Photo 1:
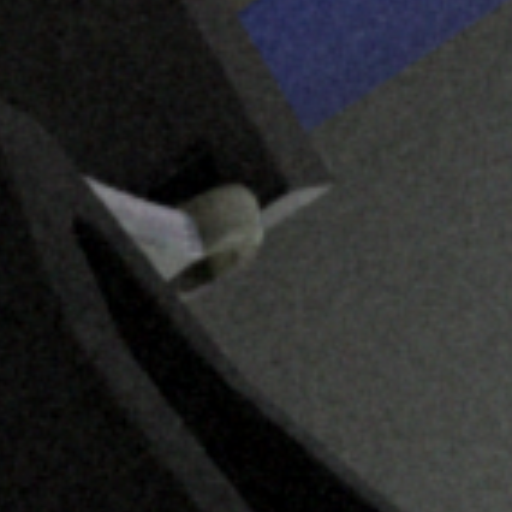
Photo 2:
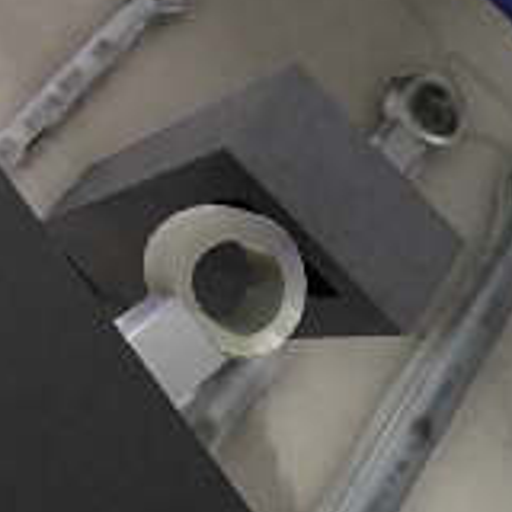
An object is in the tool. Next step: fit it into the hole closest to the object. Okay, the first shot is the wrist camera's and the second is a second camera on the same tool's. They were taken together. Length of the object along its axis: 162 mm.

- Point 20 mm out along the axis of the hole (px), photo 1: (97, 205)
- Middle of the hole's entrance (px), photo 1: (157, 198)
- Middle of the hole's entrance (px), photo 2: (273, 248)
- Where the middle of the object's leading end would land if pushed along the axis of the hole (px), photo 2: (302, 206)
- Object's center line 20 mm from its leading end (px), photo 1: (167, 241)
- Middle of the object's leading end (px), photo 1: (217, 261)

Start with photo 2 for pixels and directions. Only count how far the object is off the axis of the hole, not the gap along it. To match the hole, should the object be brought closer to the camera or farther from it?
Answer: Farther

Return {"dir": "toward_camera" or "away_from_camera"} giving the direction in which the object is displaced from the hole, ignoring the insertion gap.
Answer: {"dir": "toward_camera"}
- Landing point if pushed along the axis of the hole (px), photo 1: (234, 257)

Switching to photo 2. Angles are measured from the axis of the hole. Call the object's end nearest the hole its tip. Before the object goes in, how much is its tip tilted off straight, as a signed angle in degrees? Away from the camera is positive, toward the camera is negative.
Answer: -6°
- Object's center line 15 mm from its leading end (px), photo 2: (209, 295)
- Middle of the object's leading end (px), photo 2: (281, 235)
